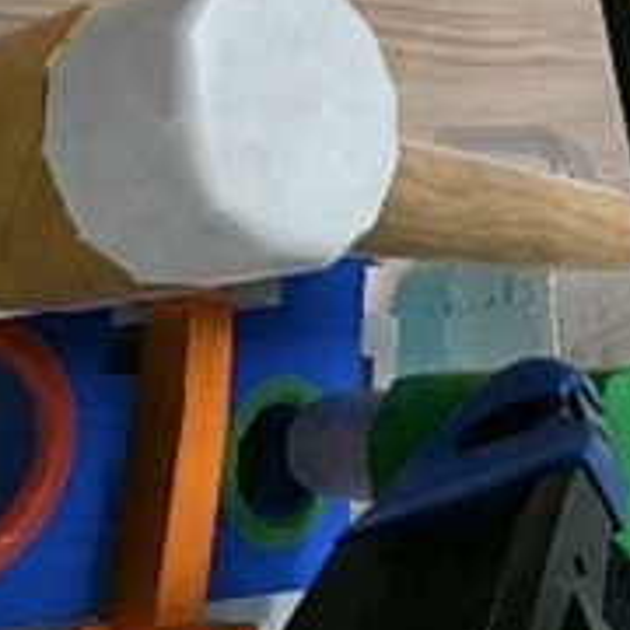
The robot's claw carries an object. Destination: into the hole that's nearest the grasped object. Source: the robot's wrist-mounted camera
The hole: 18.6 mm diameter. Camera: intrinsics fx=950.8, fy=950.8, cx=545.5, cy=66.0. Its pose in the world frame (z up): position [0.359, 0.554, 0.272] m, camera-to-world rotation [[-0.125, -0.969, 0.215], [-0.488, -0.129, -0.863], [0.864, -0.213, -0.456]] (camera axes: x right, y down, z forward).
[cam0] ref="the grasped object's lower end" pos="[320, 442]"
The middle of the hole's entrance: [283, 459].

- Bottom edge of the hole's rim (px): [279, 525]
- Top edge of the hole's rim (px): [287, 396]
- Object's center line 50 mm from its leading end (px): [557, 453]
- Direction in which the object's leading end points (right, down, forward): [-0.79, 0.20, 0.58]
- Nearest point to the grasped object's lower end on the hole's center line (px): [307, 458]
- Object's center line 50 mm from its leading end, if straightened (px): [582, 431]

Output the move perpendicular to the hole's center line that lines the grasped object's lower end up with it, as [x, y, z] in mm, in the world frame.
[-1.9, 3.3, 0.0]

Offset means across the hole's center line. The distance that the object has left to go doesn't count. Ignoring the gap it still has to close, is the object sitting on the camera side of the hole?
No

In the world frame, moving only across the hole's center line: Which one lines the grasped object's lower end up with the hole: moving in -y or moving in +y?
+y

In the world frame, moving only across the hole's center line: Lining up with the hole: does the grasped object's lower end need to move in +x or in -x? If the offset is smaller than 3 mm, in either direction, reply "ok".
ok

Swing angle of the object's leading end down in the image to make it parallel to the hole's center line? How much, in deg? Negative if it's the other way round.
3

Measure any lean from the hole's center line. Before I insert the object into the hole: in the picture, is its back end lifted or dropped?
Dropped

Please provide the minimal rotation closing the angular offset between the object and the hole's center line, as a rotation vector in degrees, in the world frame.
[8, 2, 0]

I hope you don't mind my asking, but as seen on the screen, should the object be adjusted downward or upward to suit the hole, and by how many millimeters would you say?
Downward, 2.5 mm

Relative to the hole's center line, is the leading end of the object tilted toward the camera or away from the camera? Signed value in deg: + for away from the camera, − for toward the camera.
8
